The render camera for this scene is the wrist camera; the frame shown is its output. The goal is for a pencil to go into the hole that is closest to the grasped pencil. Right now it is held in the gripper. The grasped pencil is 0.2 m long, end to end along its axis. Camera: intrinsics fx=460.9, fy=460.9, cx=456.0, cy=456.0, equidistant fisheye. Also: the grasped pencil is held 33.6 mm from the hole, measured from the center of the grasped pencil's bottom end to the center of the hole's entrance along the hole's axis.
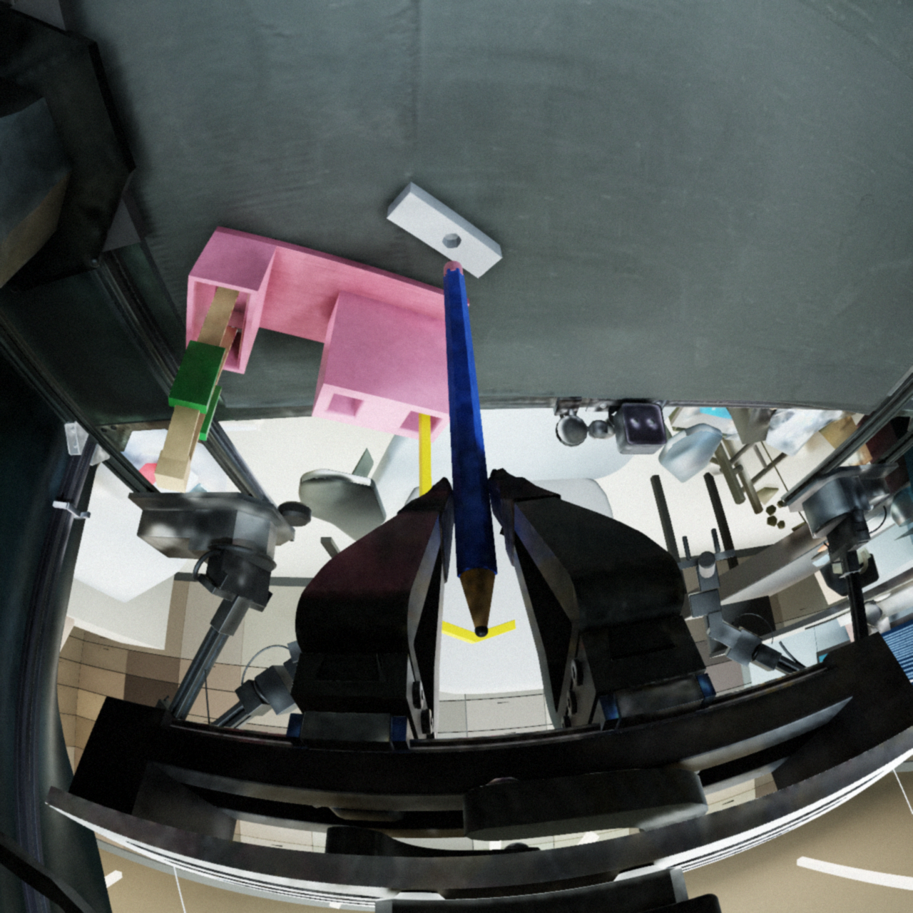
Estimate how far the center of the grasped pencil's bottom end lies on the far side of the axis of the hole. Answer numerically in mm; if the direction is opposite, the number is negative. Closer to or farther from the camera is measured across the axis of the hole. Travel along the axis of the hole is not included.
-2.6

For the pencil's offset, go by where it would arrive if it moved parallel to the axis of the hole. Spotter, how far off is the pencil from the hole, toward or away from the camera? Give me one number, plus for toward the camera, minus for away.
+2.6 mm

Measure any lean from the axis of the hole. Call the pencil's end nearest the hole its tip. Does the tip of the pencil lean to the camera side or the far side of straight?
It leans to the far side, by 9.6°.

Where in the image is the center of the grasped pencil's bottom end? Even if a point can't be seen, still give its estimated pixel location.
(452, 268)

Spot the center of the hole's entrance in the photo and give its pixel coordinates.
(451, 240)

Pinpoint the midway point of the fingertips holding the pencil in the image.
(470, 484)

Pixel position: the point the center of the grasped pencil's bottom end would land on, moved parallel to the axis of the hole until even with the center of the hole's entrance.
(450, 237)

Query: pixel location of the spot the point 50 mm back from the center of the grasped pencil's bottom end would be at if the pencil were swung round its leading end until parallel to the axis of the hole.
(457, 327)
